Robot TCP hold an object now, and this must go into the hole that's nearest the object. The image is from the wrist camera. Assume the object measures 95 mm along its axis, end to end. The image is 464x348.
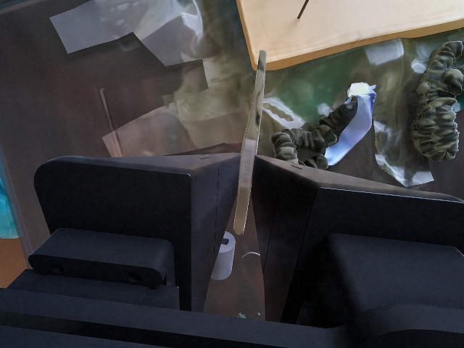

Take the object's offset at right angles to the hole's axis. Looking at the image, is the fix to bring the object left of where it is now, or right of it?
The fix is to bring it left.
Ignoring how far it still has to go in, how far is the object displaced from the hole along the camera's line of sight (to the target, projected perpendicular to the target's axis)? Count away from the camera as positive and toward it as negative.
-2.2 mm
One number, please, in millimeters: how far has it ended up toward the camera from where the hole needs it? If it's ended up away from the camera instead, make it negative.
+2.2 mm
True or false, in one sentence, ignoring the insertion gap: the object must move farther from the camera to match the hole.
True, it must move farther from the camera.
